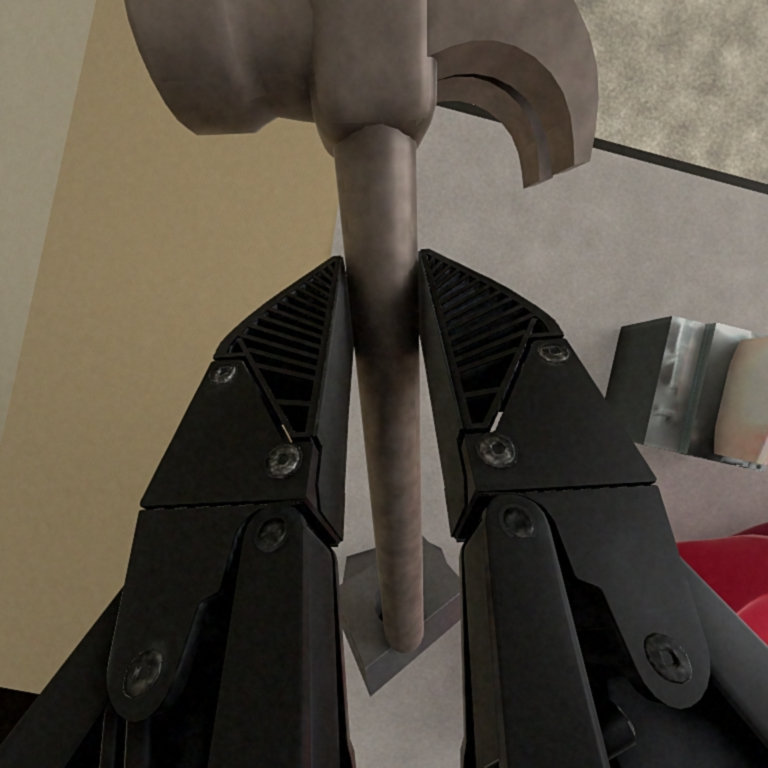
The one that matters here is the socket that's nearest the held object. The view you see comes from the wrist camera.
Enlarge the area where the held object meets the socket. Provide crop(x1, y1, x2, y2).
crop(310, 510, 520, 720)
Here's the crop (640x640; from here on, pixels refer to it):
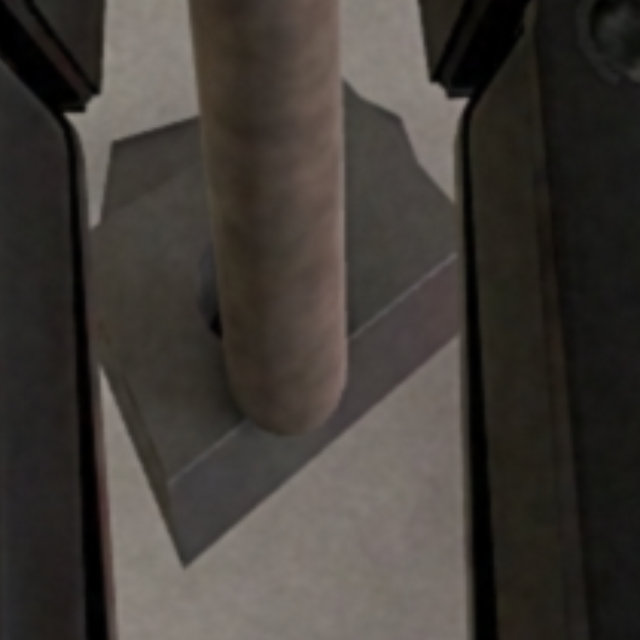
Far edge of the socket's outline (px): (249, 219)
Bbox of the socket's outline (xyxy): [194, 219, 316, 349]
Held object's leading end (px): (285, 361)
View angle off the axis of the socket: 31°
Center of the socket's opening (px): (255, 280)
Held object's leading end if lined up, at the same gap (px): (254, 278)
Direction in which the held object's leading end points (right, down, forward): [0.06, 0.92, 0.39]
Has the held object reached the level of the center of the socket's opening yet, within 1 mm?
Yes
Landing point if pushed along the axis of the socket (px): (286, 363)
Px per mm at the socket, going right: 5.0
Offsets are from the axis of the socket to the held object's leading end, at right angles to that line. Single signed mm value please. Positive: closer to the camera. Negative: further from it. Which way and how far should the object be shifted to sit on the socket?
-15.0
